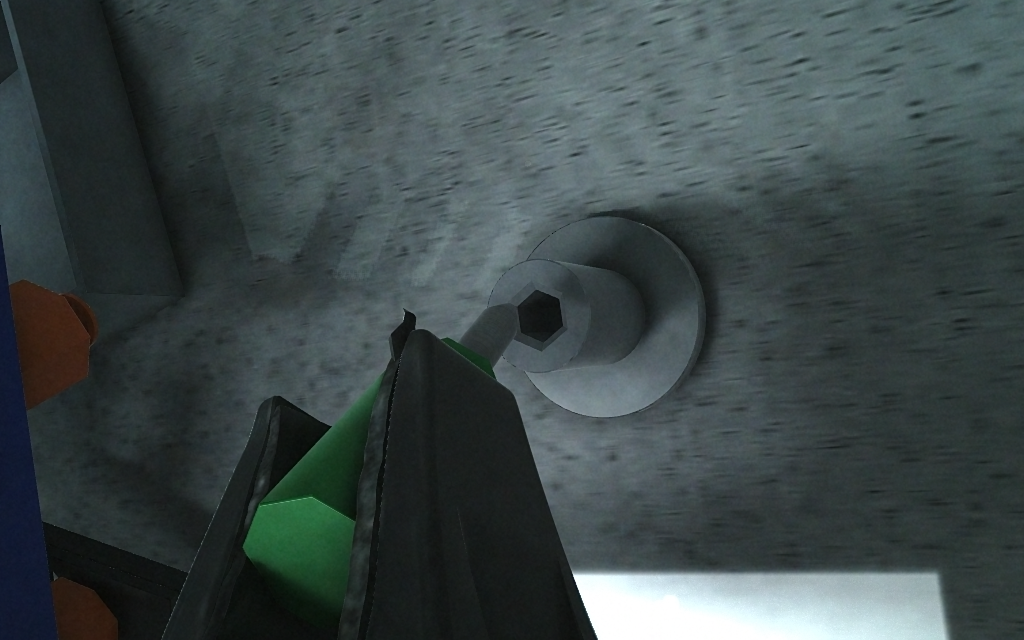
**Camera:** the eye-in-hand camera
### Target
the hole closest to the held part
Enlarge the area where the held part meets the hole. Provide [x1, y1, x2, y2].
[430, 230, 650, 450]
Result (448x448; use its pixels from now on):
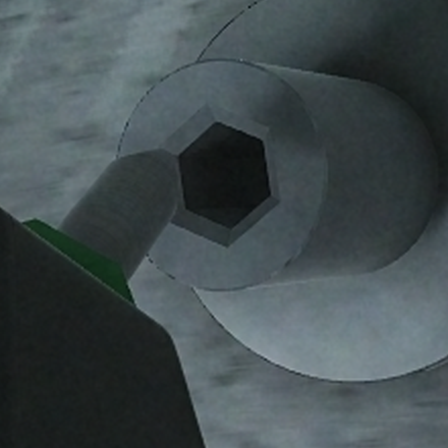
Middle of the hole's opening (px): [217, 175]
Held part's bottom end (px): [160, 163]
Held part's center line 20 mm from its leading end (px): [89, 258]
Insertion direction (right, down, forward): [0.44, 0.01, 0.90]
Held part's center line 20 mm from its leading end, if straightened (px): [44, 159]
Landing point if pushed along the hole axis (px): [220, 165]
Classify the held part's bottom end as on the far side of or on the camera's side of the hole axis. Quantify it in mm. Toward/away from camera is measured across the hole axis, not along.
Camera's side, 0.2 mm
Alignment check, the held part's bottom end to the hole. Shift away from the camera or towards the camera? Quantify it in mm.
Away, 0.2 mm
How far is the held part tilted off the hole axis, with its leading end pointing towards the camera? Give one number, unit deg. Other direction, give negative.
-10
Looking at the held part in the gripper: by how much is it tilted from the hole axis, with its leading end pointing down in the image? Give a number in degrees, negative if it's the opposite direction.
-22
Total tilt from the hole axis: 24°
